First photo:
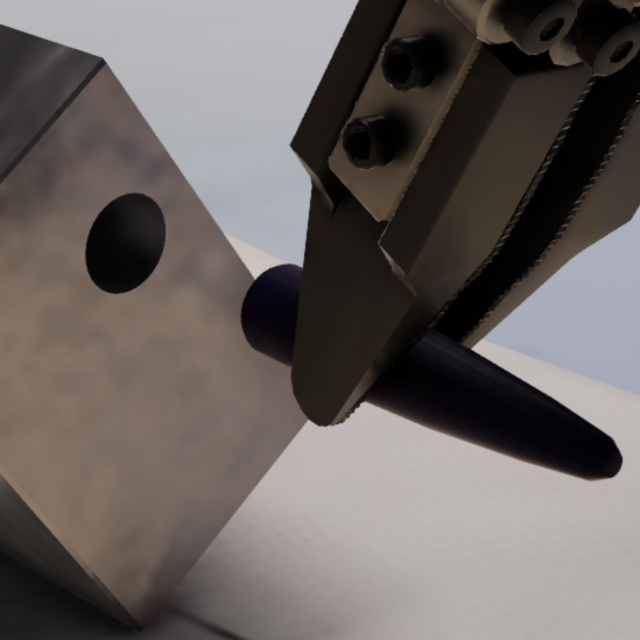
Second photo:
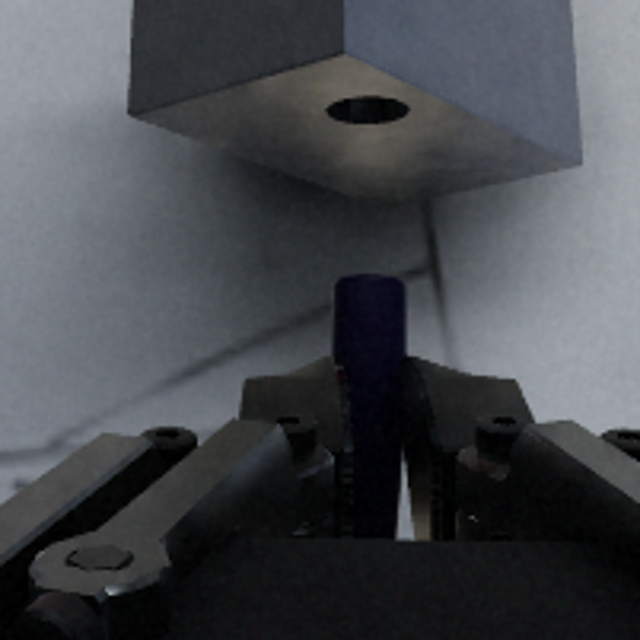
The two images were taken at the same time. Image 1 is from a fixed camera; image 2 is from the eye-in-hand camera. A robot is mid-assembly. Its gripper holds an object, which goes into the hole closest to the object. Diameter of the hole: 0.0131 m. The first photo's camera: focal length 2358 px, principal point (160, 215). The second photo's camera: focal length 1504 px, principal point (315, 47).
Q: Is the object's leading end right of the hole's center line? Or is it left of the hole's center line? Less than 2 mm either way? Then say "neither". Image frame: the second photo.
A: neither
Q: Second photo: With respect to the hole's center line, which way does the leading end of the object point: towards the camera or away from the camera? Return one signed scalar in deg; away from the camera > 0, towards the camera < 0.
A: -1
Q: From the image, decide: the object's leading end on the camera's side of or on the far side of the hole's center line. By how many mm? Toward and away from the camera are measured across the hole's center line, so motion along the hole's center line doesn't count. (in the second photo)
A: 0 mm
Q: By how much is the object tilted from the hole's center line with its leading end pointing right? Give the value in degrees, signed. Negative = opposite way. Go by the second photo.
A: +2
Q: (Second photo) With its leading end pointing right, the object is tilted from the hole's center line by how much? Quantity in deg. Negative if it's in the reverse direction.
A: +2
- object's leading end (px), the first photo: (273, 306)
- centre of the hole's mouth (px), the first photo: (126, 243)
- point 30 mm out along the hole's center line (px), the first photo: (291, 311)
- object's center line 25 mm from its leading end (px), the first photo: (424, 377)
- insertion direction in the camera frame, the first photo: [-0.65, -0.26, 0.72]
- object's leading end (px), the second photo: (369, 281)
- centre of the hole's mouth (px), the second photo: (367, 110)
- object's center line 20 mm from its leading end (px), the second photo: (368, 418)
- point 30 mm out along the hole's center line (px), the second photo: (371, 300)
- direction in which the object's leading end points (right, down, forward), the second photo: [0.02, -0.93, 0.35]
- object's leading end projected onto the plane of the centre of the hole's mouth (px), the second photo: (366, 111)
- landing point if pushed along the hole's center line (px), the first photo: (125, 244)
